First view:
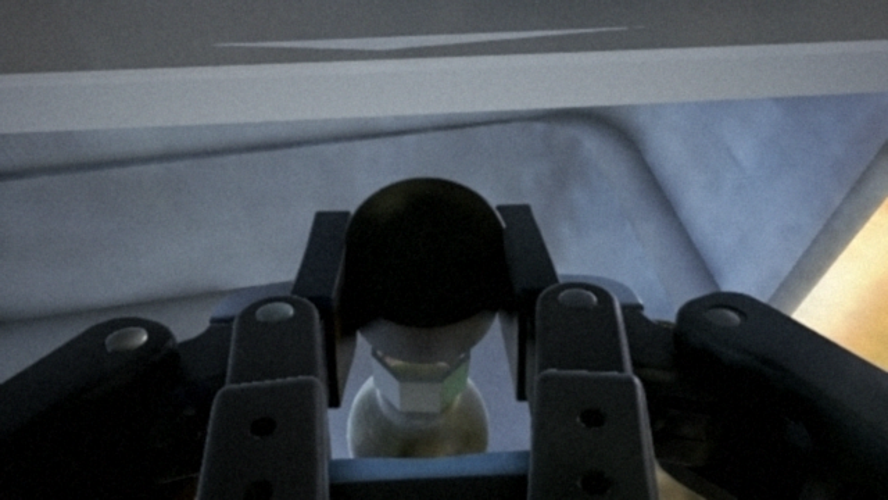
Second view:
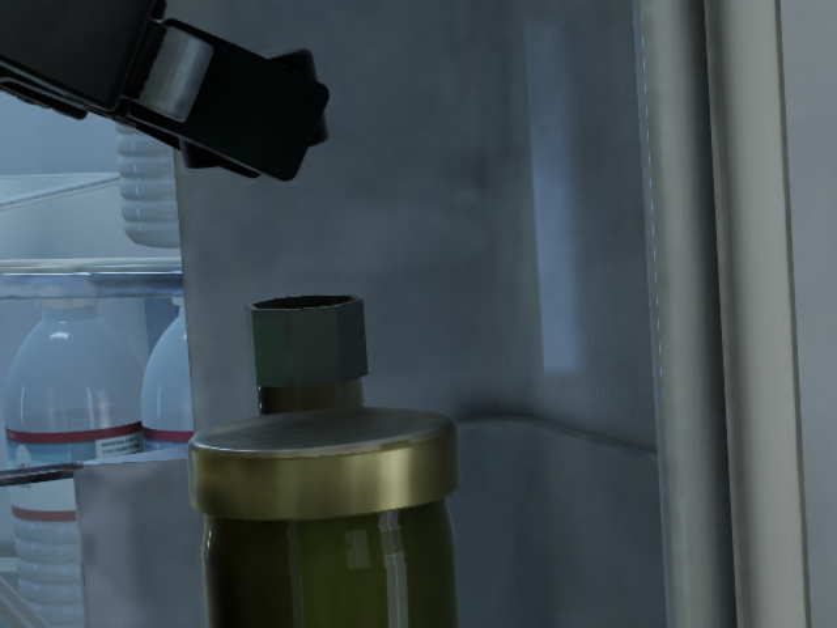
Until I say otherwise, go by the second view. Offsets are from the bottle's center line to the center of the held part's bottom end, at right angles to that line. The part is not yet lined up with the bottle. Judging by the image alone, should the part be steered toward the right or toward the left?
Toward the right
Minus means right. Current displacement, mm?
7.7 mm
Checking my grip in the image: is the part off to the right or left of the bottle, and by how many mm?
Left, 7.7 mm
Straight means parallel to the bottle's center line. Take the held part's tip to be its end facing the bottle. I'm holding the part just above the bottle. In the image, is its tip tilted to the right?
Yes
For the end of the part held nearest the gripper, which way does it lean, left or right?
left
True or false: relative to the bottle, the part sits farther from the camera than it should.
False
